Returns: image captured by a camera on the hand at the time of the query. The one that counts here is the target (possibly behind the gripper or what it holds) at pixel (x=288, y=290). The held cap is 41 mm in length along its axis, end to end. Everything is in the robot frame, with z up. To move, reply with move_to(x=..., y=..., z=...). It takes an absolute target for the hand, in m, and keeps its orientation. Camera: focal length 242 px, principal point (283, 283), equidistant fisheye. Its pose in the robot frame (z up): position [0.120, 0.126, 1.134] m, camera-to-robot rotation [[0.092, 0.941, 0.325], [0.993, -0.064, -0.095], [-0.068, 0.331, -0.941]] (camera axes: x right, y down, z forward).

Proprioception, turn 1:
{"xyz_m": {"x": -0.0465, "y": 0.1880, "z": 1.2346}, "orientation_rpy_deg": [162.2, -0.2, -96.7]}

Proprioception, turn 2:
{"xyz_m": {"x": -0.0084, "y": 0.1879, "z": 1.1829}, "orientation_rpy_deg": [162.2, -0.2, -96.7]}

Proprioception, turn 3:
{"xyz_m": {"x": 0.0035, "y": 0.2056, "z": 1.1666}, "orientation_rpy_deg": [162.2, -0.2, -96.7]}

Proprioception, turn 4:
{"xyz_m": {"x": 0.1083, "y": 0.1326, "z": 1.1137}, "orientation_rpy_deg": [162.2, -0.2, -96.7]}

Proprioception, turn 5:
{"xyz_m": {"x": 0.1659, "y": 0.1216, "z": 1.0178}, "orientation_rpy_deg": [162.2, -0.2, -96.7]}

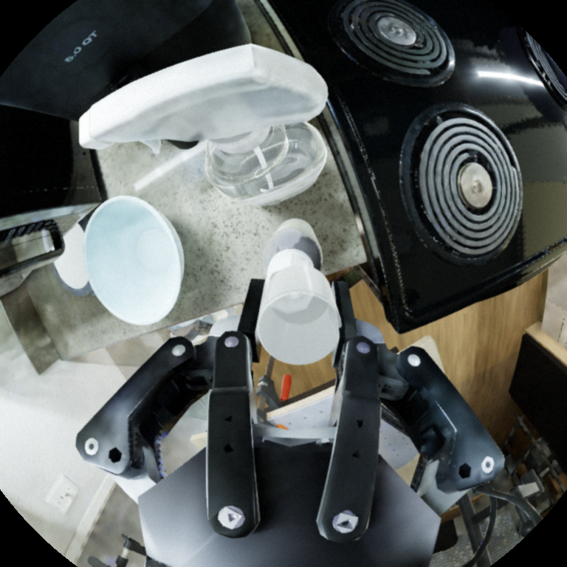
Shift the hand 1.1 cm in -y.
move_to(x=0.1659, y=0.1106, z=1.0178)

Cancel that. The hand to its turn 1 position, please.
move_to(x=-0.0465, y=0.1880, z=1.2346)
